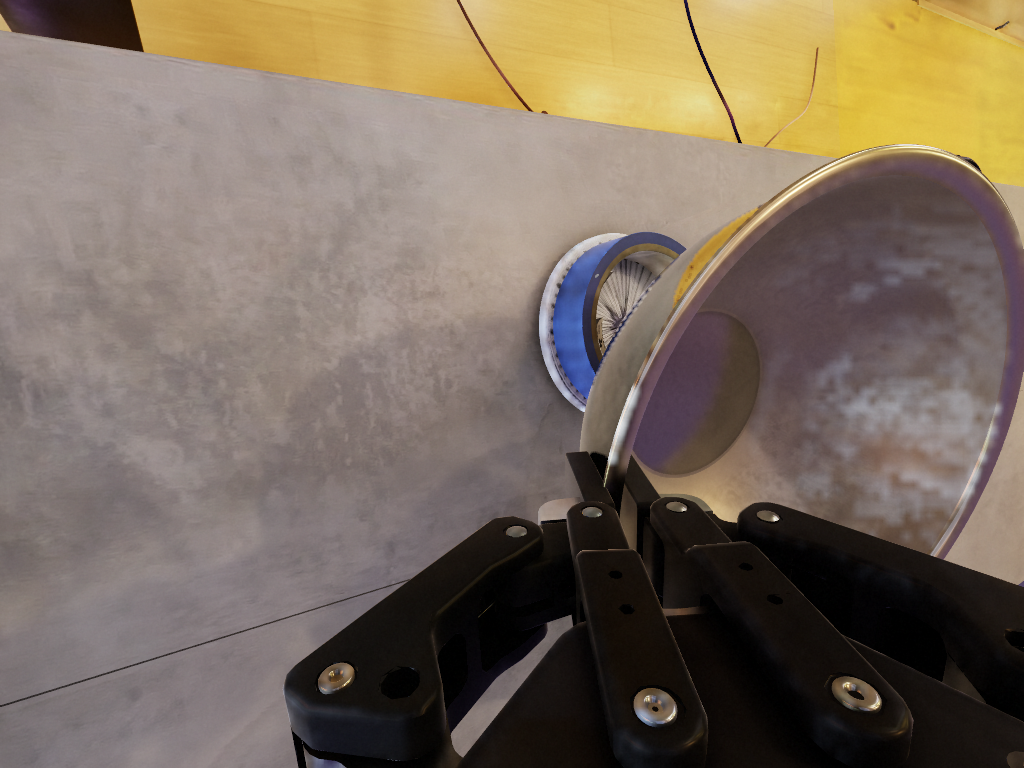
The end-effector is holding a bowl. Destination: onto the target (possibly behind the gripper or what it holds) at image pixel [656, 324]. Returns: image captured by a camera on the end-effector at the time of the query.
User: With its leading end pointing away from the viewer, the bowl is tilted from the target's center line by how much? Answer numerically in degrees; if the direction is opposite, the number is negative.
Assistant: 5

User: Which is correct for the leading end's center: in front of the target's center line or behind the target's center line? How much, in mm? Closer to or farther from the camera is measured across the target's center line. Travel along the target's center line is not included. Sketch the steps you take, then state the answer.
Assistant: Leading end at (694, 395), target at (656, 324)
Gap along the axis ≈ 29.0 mm
Pushed straight on, it lands at (650, 392)
Its miss has a component of 6.4 px toward the viewer
Scale that way ≈ 1.44 px/mm
Offset = 6.4 / 1.44 = 4.4 mm
Answer: in front, 4.4 mm

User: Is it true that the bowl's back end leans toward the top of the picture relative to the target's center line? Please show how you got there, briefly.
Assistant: Leading end at (694, 395)
50 mm back along its center line: (785, 434)
If it were straight, that would be at (797, 402)
The difference has a component of 31.5 px toward the bottom of the picture
At about 2.59 px/mm, that's 31.5 / 2.59 = 12.2 mm
Its back end leans asin(12.2 / 50) = 14° that way, so its leading end points toward the top of the picture
Answer: no

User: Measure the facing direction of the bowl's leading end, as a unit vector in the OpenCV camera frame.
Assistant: [-0.40, -0.28, 0.87]

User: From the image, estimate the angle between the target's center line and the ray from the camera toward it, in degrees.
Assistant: 45°
